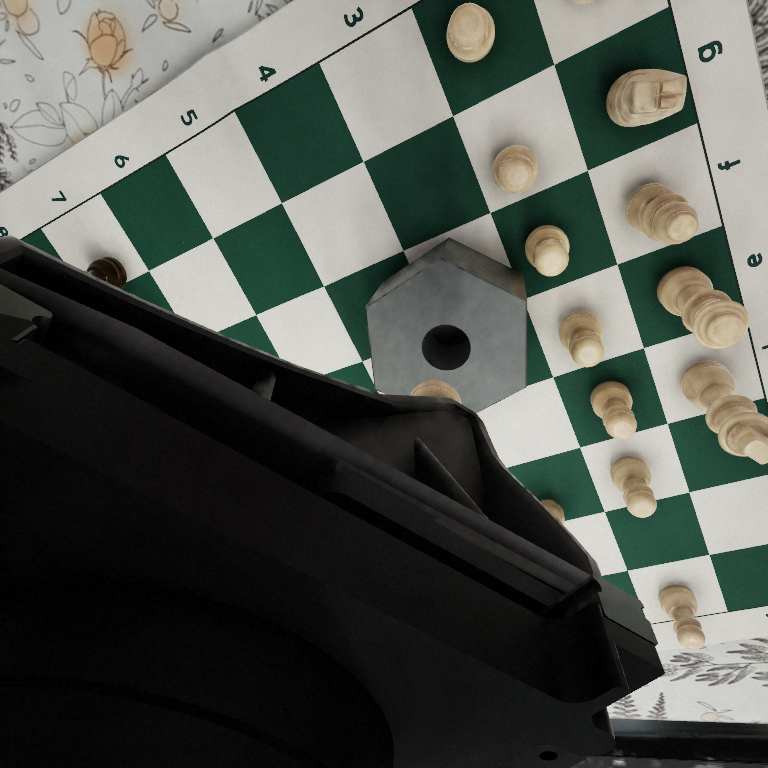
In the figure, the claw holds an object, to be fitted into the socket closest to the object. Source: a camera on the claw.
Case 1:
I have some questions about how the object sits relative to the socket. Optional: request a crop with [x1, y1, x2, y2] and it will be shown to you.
[360, 300, 540, 480]
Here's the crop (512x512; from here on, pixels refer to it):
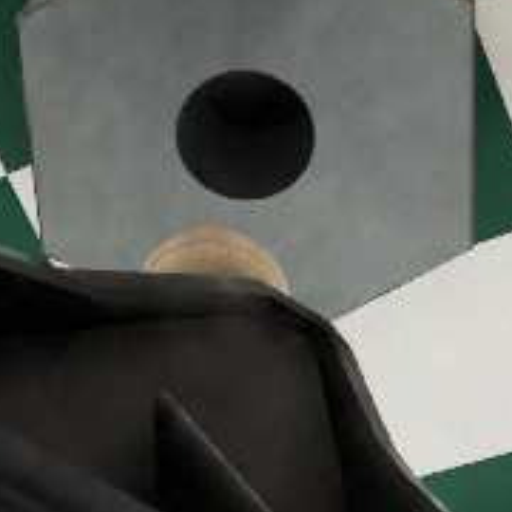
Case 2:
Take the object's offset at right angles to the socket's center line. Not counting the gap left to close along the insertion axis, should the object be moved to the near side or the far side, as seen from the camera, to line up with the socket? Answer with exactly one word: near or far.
near
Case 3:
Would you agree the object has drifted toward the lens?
No
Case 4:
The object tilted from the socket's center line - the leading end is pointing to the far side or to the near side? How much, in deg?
Near side, 1°
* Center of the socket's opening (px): (244, 136)
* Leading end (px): (213, 294)
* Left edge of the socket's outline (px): (176, 121)
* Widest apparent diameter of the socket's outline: 140 px
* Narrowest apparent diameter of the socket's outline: 129 px
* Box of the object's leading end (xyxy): [140, 226, 288, 358]
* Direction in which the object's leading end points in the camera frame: [0.19, -0.44, 0.88]
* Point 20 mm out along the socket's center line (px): (230, 199)
